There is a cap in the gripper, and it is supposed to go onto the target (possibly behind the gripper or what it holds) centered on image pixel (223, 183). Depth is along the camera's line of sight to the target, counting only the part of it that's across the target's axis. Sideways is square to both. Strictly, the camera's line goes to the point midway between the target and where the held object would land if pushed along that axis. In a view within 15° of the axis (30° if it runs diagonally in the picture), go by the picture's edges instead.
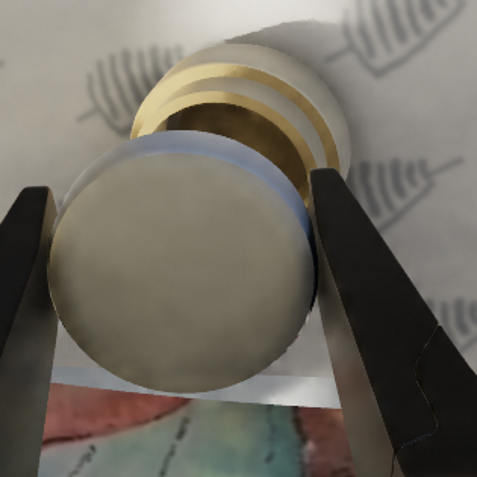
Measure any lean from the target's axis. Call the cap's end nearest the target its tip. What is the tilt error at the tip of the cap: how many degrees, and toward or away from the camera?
10° away from the camera

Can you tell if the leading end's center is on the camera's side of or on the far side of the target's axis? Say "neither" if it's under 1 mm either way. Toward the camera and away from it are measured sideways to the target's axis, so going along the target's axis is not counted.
neither

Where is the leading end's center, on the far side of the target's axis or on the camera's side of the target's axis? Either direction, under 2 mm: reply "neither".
neither
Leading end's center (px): [184, 252]
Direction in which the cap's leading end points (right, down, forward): [0.05, -0.29, 0.96]
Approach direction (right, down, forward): [0.27, -0.35, 0.90]
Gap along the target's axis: 25 mm
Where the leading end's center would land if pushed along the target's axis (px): [224, 180]
